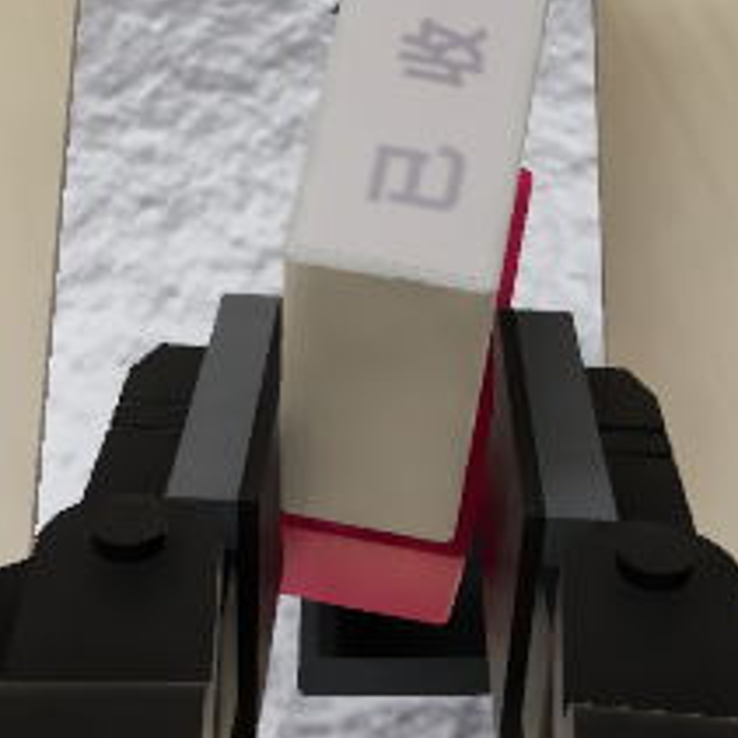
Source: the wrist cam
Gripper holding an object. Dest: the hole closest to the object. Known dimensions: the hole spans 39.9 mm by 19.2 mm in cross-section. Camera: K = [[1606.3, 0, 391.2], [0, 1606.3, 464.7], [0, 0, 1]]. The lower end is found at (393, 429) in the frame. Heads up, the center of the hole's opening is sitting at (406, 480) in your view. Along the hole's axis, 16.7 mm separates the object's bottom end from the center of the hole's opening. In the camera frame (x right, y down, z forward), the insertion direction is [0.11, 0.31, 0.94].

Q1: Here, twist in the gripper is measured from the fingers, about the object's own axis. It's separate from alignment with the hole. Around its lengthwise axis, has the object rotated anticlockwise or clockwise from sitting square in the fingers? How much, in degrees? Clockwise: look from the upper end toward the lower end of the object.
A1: clockwise, 8 degrees
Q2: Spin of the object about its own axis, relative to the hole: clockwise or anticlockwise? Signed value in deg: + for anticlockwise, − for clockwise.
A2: -10
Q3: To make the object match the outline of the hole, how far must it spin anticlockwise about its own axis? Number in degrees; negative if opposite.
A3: 10
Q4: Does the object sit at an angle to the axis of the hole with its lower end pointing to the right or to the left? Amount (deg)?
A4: left, 9 degrees
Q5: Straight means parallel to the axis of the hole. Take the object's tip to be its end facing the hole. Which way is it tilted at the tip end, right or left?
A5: left
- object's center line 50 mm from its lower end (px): (422, 169)
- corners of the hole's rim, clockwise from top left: (325, 316), (492, 311), (495, 657), (316, 658)
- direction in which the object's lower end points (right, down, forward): [-0.04, 0.35, 0.94]
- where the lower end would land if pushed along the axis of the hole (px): (409, 479)
